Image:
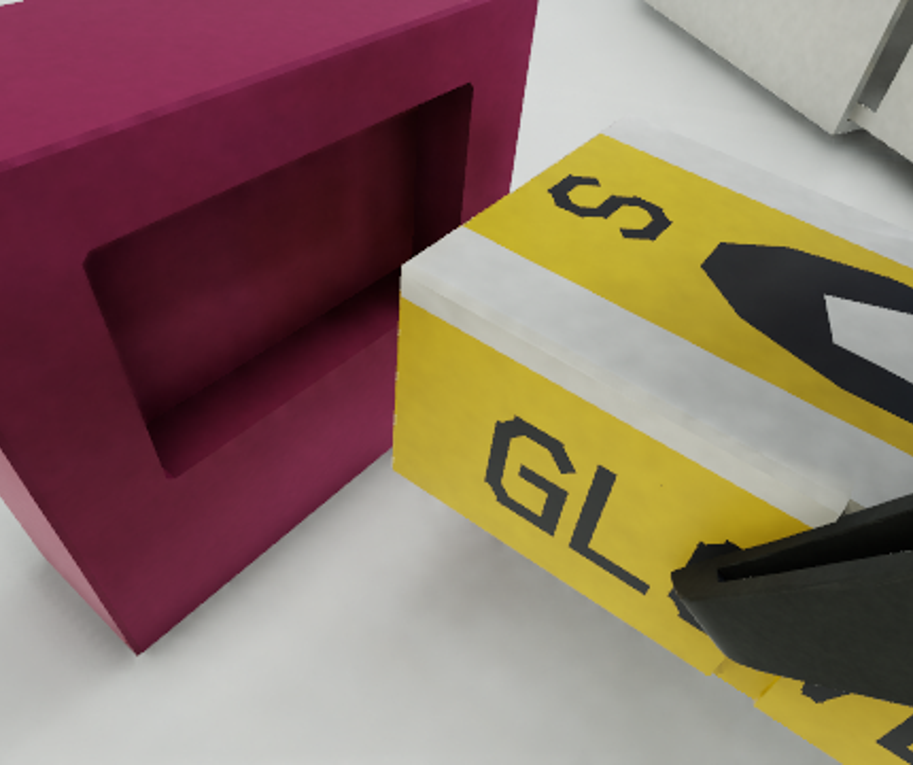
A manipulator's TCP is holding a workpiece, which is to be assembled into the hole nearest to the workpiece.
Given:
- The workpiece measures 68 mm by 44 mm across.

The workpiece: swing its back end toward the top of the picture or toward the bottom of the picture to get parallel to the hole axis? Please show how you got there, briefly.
Leading end at (513,280)
50 mm back along its center line: (770,415)
If it were straight, that would be at (759,433)
The difference has a component of 22.0 px toward the top of the picture
At about 6.29 px/mm, that's 22.0 / 6.29 = 3.5 mm
Its back end leans asin(3.5 / 50) = 4° that way, so its leading end points toward the bottom of the picture
=> Down
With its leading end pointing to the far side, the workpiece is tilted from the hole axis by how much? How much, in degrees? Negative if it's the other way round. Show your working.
If it were straight, the workpiece would be seen about 66° from end-on
It's seen about 69° from end-on
Its back end leans 69 - 66 = 3° to the far side, so its leading end points to the near side
=> -3
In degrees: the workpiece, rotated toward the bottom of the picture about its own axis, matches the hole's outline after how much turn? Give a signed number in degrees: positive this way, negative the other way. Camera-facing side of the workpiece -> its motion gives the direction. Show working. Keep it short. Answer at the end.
Across its leading end, its midline runs from (497,367) to (533,171)
Matched to the hole, that would run from (500,364) to (529,173)
So it's rolled about 3° toward the top of the picture
=> 3
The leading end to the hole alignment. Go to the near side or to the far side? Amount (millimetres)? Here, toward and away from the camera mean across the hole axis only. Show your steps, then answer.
Leading end at (513,280), hole at (325,275)
Gap along the axis ≈ 22.2 mm
Pushed straight in, it lands at (422,224)
Its miss has a component of 54.3 px to the far side
Scale that way ≈ 3.21 px/mm
Offset = 54.3 / 3.21 = 16.9 mm
=> Near side, 16.9 mm
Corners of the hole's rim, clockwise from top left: (78,255), (474,79), (454,286), (168,483)
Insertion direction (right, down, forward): [-0.78, -0.53, 0.32]
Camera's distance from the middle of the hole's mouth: 12.9 cm
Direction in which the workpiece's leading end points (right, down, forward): [-0.83, -0.47, 0.29]
